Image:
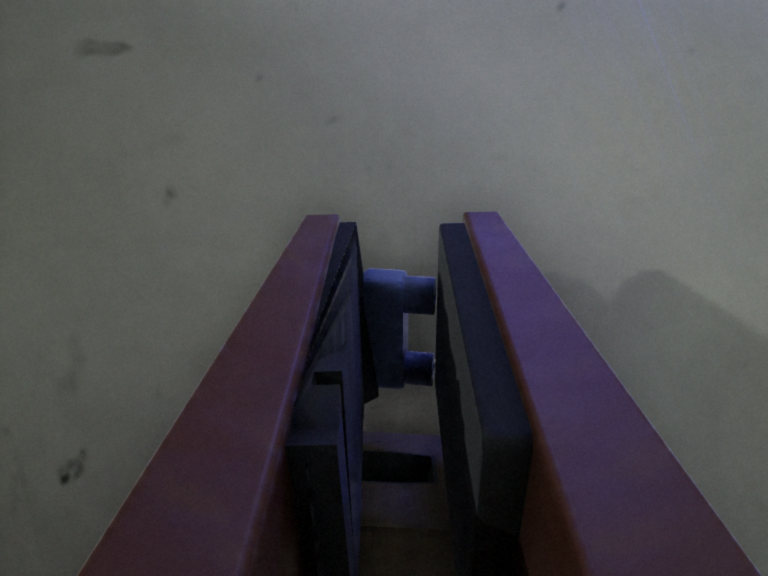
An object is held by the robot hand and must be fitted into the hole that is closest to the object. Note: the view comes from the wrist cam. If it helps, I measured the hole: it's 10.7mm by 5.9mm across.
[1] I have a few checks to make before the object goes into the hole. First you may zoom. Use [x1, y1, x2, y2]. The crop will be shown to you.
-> [230, 170, 560, 500]
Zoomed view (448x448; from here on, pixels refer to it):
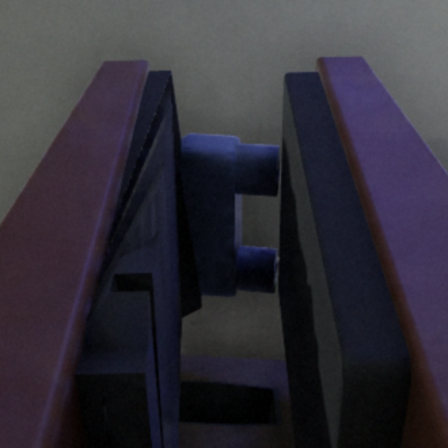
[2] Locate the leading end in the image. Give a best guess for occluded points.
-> (230, 287)
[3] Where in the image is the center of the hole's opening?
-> (224, 403)
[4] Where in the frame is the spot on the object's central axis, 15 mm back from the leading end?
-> (227, 172)
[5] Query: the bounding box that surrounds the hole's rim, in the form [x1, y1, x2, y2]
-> [171, 380, 278, 427]
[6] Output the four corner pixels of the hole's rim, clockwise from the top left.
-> (173, 380), (272, 386), (278, 427), (171, 421)
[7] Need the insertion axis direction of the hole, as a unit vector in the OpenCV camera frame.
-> [-0.08, 0.93, 0.37]
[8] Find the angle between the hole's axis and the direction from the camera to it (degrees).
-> 49°
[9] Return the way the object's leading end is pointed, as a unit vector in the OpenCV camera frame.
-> [0.03, 0.84, 0.54]
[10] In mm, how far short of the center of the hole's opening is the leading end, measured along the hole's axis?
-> 9 mm
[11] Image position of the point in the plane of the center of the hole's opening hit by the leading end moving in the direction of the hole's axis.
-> (223, 356)
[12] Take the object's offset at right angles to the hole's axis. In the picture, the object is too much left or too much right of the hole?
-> Too much left
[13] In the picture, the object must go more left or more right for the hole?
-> More right
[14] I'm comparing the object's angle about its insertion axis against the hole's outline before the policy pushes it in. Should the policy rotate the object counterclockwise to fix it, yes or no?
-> Yes.
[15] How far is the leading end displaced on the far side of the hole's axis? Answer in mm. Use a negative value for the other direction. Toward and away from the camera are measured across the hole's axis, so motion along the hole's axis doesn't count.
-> +8
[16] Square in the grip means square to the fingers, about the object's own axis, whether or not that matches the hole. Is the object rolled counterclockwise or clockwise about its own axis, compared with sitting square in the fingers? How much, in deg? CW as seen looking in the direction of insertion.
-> Clockwise, 8°
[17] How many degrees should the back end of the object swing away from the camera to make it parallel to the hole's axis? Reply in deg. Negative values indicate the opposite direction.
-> +12
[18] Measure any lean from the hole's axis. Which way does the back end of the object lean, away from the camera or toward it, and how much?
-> Toward the camera, 12 degrees.
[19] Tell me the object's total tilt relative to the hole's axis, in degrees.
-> 13°
